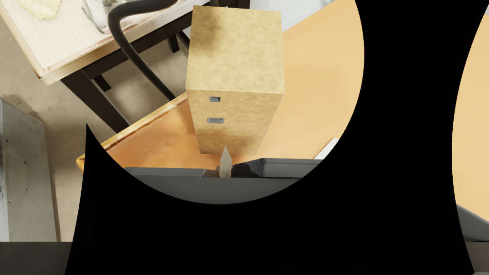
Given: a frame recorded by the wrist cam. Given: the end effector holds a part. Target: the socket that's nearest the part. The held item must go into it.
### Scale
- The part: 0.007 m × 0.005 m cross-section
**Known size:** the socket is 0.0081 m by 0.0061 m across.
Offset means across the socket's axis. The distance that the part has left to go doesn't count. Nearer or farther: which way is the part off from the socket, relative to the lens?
Farther
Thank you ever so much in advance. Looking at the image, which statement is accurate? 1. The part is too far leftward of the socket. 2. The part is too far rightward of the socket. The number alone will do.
2
